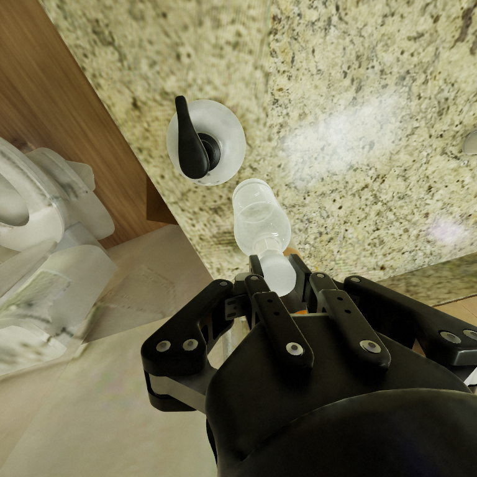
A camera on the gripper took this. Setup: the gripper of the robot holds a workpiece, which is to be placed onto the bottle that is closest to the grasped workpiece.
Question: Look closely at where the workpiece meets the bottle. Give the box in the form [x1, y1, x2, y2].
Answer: [210, 220, 310, 320]
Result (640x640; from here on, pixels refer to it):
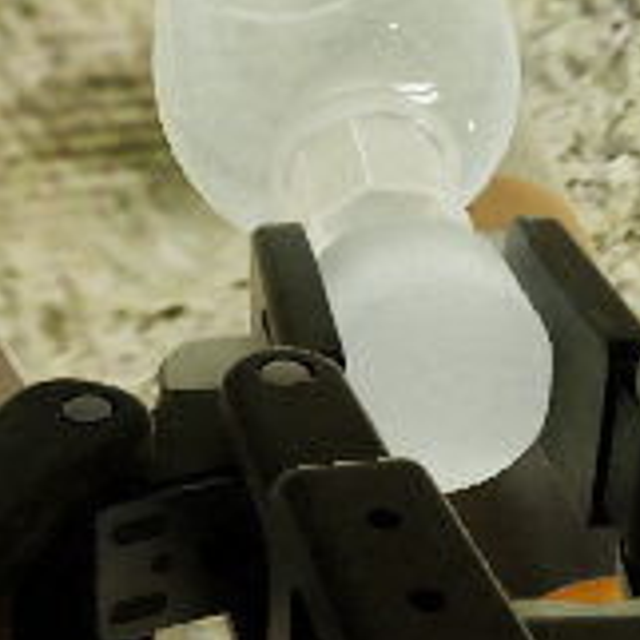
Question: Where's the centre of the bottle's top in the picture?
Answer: (386, 250)
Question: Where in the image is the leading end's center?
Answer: (404, 317)
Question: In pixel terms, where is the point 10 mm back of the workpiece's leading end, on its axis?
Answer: (421, 355)
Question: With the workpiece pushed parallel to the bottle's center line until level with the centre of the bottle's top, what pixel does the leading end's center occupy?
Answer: (388, 261)
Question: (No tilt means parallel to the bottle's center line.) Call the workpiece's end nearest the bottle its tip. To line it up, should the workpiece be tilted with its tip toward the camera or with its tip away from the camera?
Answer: Tilt it 12° with its tip toward the camera.
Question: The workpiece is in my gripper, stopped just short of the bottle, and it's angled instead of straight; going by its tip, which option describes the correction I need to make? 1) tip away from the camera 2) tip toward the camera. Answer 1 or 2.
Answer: 2
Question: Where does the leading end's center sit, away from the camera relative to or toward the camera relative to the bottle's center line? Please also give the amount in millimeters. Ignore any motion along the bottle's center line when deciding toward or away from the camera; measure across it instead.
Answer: Away, 1.9 mm
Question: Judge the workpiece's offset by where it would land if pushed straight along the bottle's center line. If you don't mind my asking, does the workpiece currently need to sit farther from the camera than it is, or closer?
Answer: closer
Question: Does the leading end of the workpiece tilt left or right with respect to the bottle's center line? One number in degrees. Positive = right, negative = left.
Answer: -4
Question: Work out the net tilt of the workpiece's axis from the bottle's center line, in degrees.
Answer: 13°
